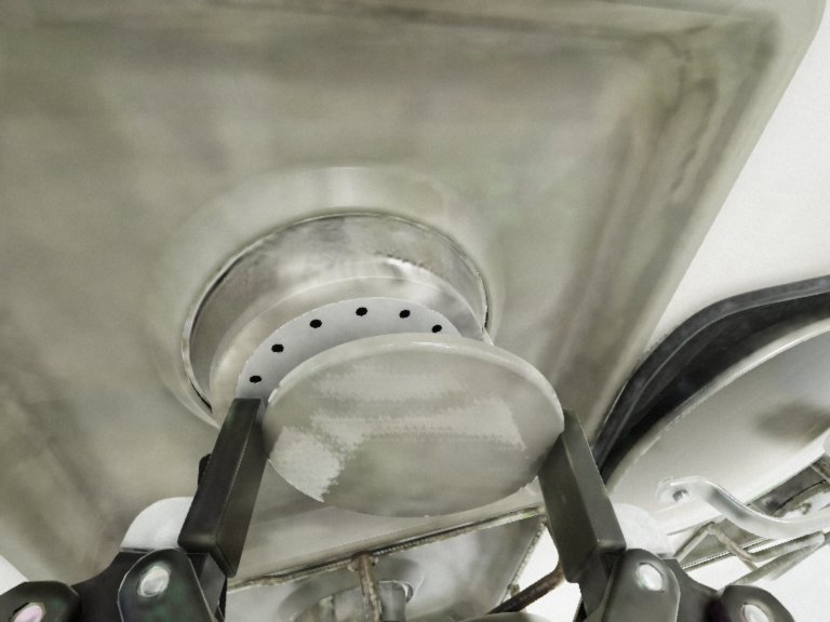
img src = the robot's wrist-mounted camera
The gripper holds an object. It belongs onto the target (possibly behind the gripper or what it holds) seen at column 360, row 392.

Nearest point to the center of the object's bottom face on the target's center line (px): (371, 433)

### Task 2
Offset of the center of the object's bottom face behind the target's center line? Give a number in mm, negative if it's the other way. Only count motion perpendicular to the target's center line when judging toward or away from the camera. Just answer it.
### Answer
7.7

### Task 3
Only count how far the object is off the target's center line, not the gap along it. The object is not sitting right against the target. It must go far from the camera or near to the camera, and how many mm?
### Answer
Near to the camera, by 7.7 mm.
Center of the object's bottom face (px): (413, 436)
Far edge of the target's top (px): (382, 454)
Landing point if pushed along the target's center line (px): (400, 397)
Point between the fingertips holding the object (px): (406, 394)

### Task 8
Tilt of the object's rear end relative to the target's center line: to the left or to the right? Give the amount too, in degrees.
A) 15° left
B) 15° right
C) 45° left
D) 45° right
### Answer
A
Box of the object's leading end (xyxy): [264, 331, 559, 504]
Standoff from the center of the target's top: 14.7 mm
